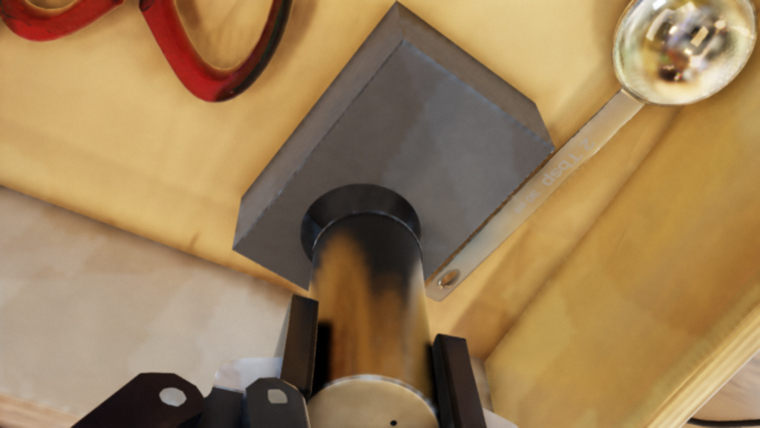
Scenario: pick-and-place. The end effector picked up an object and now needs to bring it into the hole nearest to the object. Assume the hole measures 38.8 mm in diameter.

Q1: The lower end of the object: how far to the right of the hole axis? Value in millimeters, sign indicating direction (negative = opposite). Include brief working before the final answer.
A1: Leading end at (367, 259), hole at (360, 234)
Gap along the axis ≈ 17.1 mm
Pushed straight in, it lands at (365, 226)
Its miss has a component of 5.1 px to the right
Scale that way ≈ 3.12 px/mm
Offset = 5.1 / 3.12 = 1.6 mm
Answer: 1.6
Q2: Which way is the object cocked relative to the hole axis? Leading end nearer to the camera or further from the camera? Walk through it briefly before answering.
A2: Leading end at (367, 259)
50 mm back along its center line: (368, 356)
If it were straight, that would be at (372, 378)
The difference has a component of 20.3 px nearer to the camera
At about 2.91 px/mm, that's 20.3 / 2.91 = 7.0 mm
Its rear end leans asin(7.0 / 50) = 8° that way, so its leading end points further from the camera
Answer: further
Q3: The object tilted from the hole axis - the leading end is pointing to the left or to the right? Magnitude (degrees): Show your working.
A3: Leading end at (367, 259)
50 mm back along its center line: (368, 356)
If it were straight, that would be at (372, 378)
The difference has a component of 3.5 px to the left
At about 4.0 px/mm, that's 3.5 / 4.0 = 0.9 mm
Its rear end leans asin(0.9 / 50) = 1° that way, so its leading end points to the right
Answer: 1° right
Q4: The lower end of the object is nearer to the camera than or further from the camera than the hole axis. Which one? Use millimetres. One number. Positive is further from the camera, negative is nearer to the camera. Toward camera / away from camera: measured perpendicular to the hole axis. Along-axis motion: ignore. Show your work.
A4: Leading end at (367, 259), hole at (360, 234)
Gap along the axis ≈ 17.1 mm
Pushed straight in, it lands at (365, 226)
Its miss has a component of 7.8 px nearer to the camera
Scale that way ≈ 2.56 px/mm
Offset = 7.8 / 2.56 = 3.0 mm
Answer: -3.0
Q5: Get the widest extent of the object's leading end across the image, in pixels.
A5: 110
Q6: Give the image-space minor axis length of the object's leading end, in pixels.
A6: 96
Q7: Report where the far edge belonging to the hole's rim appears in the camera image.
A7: (362, 282)
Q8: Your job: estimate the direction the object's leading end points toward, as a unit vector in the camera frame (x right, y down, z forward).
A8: [-0.02, -0.43, 0.90]
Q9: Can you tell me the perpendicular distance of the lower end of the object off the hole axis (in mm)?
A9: 3.4
